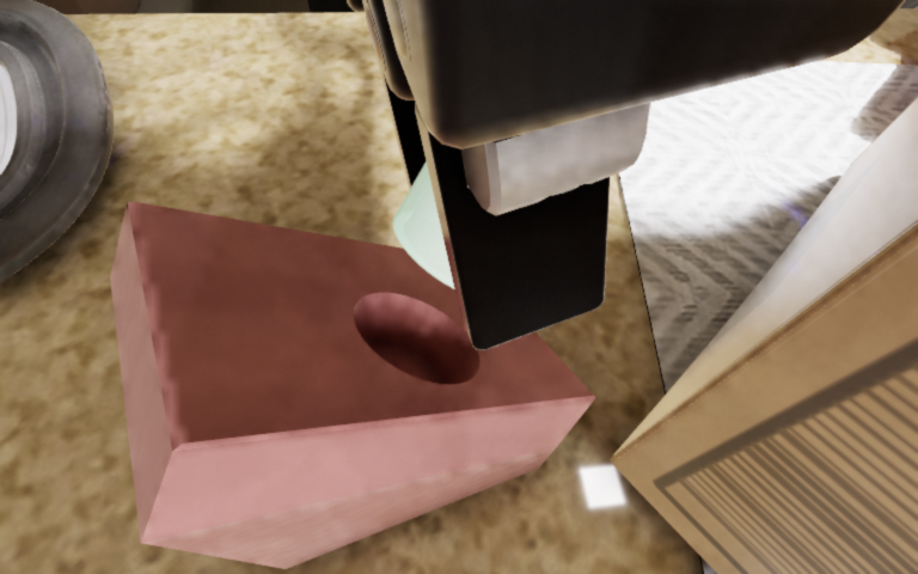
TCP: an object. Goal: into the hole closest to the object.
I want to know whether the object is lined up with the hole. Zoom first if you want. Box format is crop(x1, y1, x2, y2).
crop(270, 190, 540, 460)
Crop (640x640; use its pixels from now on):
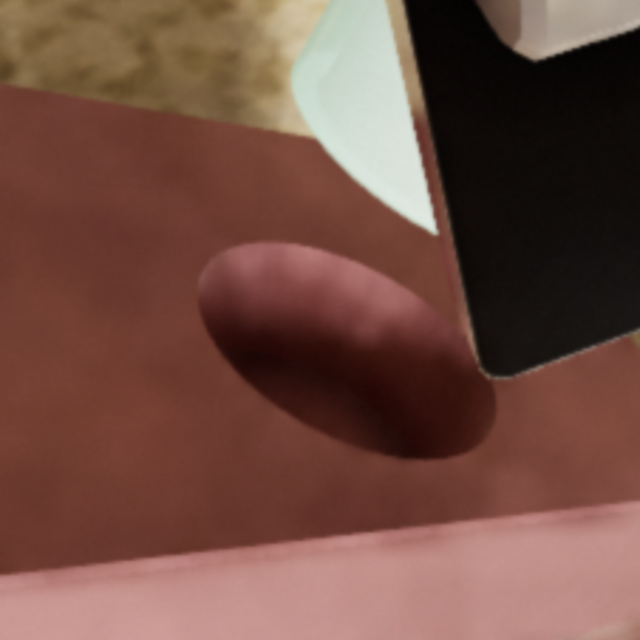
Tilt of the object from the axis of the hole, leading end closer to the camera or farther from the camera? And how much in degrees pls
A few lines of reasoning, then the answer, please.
Leading end at [434, 155]
10 mm back along its center line: [508, 45]
If it were straight, that would be at [499, 38]
The difference has a component of 1.3 px closer to the camera
At about 3.42 px/mm, that's 1.3 / 3.42 = 0.4 mm
Its tail end leans asin(0.4 / 10) = 2° that way, so its leading end points farther from the camera
Final answer: 2° farther
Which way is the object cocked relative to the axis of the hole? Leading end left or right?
Left
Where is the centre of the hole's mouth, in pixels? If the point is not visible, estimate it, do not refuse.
[352, 341]
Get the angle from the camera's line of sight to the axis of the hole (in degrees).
60
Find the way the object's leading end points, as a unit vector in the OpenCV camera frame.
[-0.52, 0.74, 0.42]
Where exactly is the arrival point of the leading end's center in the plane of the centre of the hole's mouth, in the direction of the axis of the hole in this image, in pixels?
[333, 338]
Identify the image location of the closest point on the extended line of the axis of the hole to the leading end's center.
[454, 161]
